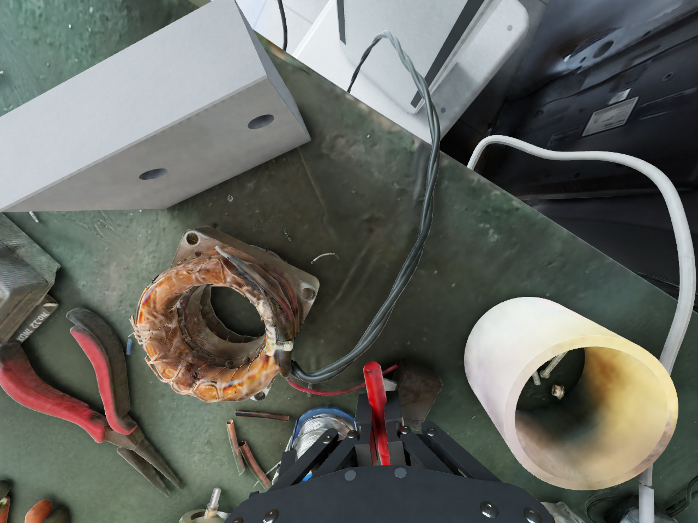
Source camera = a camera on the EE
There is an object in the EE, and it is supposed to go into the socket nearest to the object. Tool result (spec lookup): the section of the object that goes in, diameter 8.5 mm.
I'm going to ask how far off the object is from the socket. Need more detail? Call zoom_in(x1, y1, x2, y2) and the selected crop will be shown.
zoom_in(80, 40, 500, 460)
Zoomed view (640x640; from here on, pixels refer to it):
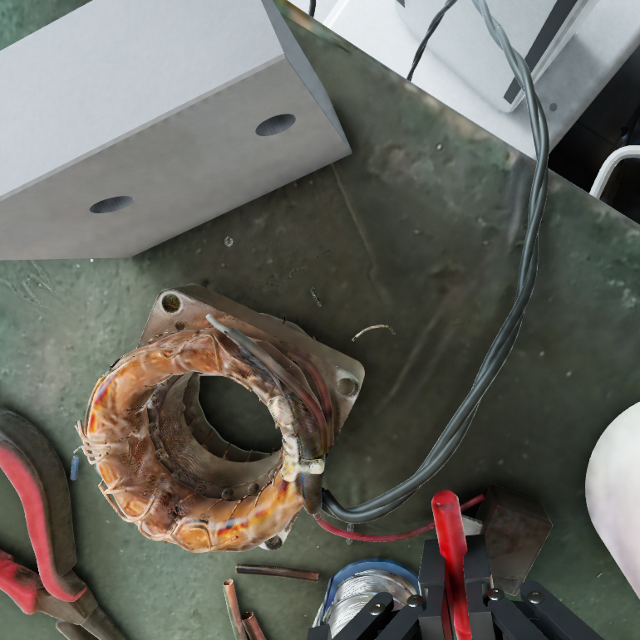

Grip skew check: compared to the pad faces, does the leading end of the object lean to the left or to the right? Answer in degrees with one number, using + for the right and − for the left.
-1.1

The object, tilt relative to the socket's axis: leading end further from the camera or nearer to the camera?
nearer

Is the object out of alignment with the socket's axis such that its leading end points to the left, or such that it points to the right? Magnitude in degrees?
right, 11.7°
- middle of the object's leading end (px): (443, 496)
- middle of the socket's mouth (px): (275, 125)
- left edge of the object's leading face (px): (430, 500)
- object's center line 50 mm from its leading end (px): (469, 629)
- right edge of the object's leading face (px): (457, 492)
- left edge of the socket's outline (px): (255, 133)
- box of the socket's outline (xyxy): [255, 113, 295, 136]
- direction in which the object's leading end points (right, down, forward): [-0.19, -0.95, -0.24]
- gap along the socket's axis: 112.2 mm
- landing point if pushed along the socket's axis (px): (275, 125)
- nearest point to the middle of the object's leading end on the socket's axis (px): (443, 496)
